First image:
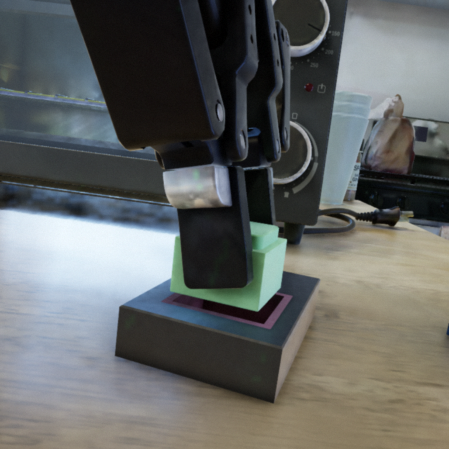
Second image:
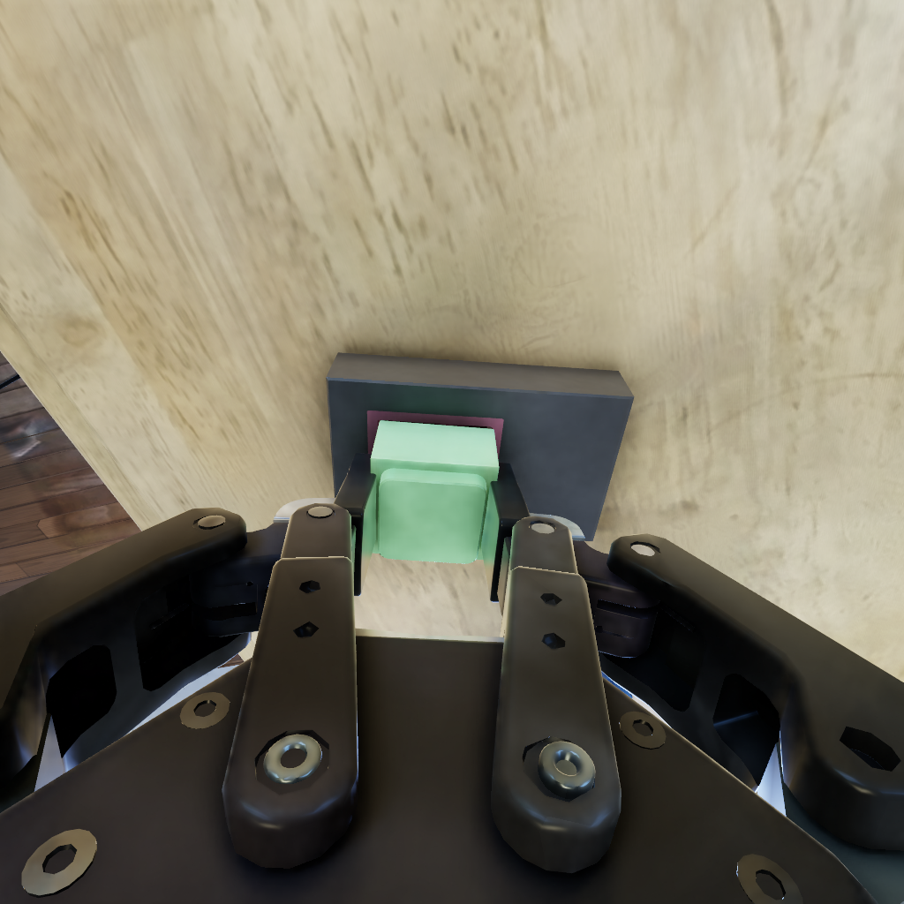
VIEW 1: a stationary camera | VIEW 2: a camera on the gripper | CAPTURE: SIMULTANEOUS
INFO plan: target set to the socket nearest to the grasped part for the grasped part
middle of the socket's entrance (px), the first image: (231, 298)
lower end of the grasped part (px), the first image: (228, 289)
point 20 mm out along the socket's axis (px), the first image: (238, 244)
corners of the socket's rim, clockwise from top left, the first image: (171, 301), (206, 278), (284, 296), (263, 324)
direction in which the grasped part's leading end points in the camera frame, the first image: [-0.12, 0.98, 0.16]
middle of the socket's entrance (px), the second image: (432, 470)
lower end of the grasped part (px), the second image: (433, 471)
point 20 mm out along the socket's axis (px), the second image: (429, 513)
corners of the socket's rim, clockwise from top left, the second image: (377, 419), (492, 426), (481, 514), (378, 509)
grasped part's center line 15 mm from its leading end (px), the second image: (431, 503)
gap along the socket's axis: 3 mm
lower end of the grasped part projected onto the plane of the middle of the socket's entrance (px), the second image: (433, 465)
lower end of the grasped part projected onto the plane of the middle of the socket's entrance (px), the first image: (227, 297)
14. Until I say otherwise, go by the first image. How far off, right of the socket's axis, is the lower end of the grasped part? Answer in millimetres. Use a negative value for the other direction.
-2
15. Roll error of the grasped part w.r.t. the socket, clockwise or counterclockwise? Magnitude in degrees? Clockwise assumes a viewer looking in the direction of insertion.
1 degree clockwise
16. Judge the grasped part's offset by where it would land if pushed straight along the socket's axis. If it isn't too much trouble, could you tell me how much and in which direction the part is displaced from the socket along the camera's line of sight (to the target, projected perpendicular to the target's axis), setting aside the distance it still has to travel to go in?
1 mm away from the camera
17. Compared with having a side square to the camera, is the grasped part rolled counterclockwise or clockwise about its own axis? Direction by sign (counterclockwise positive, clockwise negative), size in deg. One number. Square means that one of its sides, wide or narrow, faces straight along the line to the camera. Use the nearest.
-18
